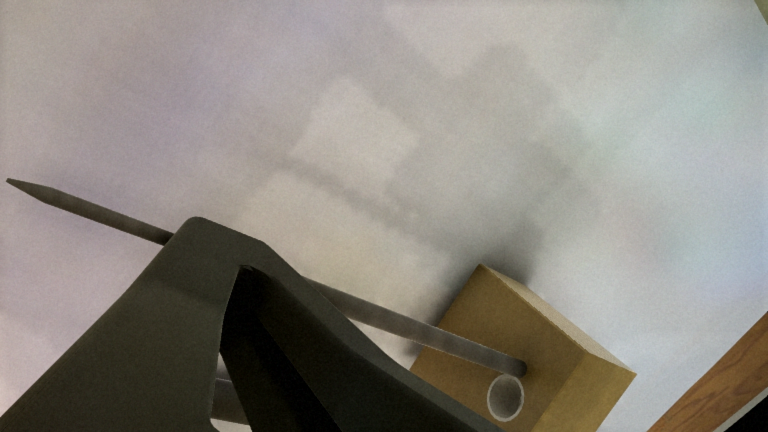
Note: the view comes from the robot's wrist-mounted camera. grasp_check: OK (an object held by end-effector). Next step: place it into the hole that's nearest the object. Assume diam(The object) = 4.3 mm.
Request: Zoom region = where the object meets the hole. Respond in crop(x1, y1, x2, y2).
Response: crop(410, 280, 560, 430)
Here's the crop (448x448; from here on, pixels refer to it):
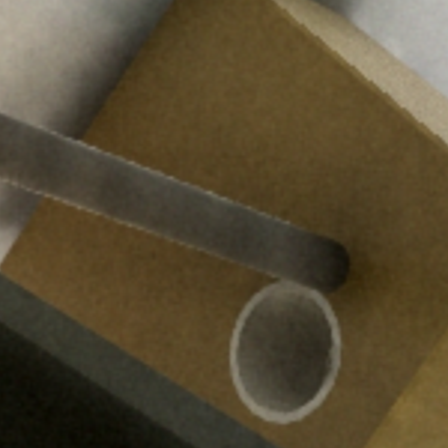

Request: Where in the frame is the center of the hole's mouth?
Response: [283, 350]

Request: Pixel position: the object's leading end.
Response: [327, 266]

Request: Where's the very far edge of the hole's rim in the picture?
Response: [239, 333]

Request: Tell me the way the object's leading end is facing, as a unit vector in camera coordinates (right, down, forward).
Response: [0.74, 0.38, 0.55]

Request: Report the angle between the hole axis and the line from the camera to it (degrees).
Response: 40 degrees

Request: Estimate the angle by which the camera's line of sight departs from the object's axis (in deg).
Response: 38 degrees

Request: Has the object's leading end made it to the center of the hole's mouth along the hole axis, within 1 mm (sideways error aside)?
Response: Yes

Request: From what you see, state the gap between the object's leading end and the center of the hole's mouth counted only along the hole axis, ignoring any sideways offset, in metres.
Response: 0.0005 m

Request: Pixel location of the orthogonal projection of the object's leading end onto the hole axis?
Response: [279, 349]

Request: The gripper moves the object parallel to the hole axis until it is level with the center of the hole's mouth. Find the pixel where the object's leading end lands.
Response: [331, 267]

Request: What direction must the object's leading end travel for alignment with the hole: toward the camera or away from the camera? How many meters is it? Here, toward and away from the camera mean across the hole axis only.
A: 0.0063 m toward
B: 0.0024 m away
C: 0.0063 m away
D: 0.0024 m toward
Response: B

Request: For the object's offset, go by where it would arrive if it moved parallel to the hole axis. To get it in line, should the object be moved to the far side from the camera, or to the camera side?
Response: To the far side from the camera, 2.4 mm.

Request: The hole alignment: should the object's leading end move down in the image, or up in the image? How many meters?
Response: Down, 0.0075 m

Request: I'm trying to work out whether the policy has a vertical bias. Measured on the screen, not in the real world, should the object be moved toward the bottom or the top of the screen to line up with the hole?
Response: Bottom

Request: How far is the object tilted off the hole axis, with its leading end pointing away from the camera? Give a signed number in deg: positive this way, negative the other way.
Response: 1

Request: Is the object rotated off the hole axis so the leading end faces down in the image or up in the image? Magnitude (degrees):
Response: 0 degrees
